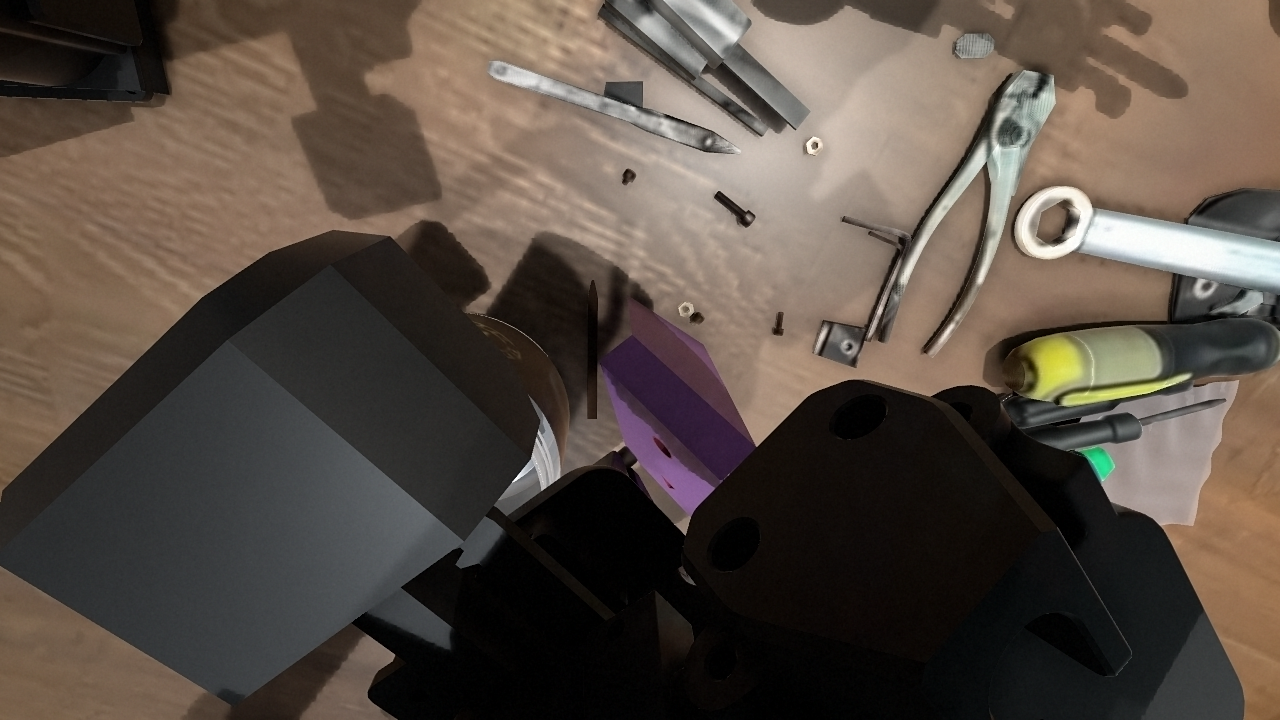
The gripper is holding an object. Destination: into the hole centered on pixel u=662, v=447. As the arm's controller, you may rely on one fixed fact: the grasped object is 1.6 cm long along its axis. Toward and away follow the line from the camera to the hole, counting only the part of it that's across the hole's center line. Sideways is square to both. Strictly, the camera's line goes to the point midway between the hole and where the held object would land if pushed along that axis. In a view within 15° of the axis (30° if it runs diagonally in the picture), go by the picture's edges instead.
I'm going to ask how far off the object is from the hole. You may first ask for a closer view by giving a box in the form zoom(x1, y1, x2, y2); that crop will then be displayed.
zoom(590, 380, 690, 480)
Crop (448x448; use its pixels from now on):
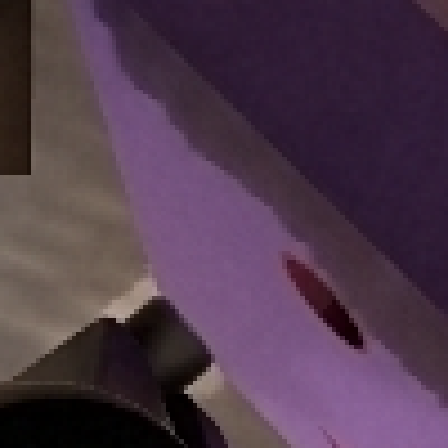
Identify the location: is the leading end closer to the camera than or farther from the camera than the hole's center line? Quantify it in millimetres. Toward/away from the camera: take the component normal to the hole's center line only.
15.7 mm closer
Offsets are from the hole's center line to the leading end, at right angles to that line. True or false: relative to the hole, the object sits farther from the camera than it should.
False
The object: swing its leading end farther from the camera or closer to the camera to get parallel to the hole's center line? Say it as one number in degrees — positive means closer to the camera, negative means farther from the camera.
-12
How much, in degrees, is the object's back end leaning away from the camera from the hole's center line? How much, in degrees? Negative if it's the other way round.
+12
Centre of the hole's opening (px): (324, 303)
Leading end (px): (189, 325)
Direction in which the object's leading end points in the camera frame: [0.77, -0.64, 0.07]
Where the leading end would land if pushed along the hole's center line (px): (313, 219)
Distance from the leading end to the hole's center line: 16.7 mm
